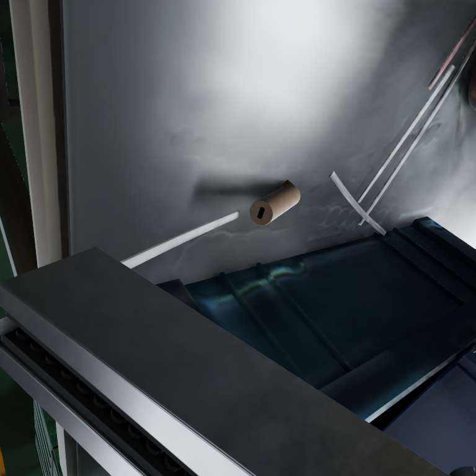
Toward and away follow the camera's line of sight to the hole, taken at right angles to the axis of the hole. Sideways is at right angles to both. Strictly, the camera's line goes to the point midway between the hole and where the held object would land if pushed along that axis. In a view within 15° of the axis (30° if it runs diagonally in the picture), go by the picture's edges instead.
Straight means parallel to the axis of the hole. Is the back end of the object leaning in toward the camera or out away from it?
toward
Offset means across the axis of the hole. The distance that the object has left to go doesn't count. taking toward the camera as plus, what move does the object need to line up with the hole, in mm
+8.8 mm
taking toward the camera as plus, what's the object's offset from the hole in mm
-8.8 mm
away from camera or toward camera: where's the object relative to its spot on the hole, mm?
away from camera, 8.8 mm
